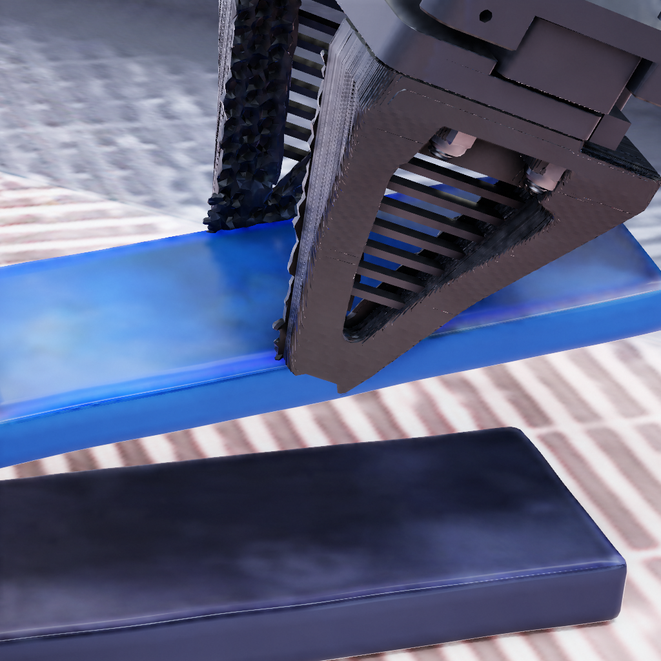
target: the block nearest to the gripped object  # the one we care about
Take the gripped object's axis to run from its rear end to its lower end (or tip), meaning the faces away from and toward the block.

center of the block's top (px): [270, 522]
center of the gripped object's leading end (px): [301, 328]
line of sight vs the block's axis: 59.5 deg
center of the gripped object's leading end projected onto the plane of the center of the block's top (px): [289, 518]
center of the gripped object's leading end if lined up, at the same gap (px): [282, 330]
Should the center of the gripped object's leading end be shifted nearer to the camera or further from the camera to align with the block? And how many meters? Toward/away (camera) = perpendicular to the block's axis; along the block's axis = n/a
0.0019 m nearer
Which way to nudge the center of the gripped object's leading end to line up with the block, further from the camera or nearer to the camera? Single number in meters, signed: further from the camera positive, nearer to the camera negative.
-0.0019
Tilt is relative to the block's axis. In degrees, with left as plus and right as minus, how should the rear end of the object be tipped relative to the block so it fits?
-4.6°
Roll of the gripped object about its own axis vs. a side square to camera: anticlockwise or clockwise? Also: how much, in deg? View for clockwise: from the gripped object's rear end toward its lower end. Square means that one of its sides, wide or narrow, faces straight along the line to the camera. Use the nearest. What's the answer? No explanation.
16.4 deg anticlockwise
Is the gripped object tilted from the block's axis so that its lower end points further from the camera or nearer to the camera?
further
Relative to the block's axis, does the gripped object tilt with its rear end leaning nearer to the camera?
yes
